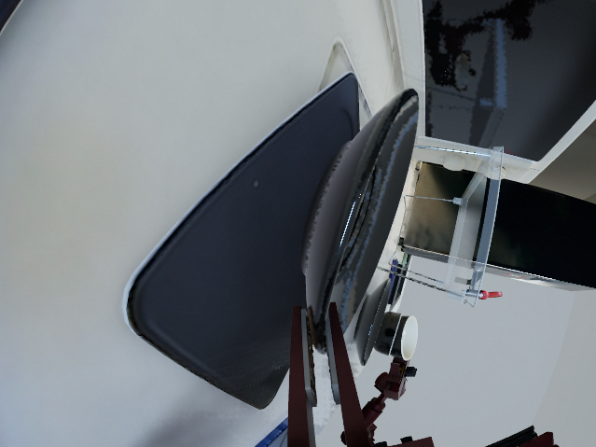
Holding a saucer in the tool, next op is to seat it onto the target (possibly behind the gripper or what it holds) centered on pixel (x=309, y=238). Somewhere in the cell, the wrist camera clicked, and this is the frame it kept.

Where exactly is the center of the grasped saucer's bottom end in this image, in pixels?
(335, 210)
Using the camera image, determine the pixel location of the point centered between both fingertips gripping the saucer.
(316, 320)
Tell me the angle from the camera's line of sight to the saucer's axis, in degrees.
74°
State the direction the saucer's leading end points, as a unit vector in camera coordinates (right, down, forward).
[-0.91, -0.32, 0.25]
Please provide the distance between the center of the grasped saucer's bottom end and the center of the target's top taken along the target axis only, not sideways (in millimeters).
11.2 mm
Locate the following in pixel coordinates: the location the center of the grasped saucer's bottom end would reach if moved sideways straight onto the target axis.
(327, 243)
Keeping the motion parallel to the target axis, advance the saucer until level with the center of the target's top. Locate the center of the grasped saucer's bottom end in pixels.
(318, 206)
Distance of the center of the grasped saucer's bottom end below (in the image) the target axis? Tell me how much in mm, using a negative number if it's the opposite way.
-19.6
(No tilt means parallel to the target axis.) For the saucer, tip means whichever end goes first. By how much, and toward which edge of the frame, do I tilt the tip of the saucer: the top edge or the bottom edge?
6° toward the bottom edge
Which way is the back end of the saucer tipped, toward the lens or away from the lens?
Away from the lens
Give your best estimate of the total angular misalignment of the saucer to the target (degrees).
7°
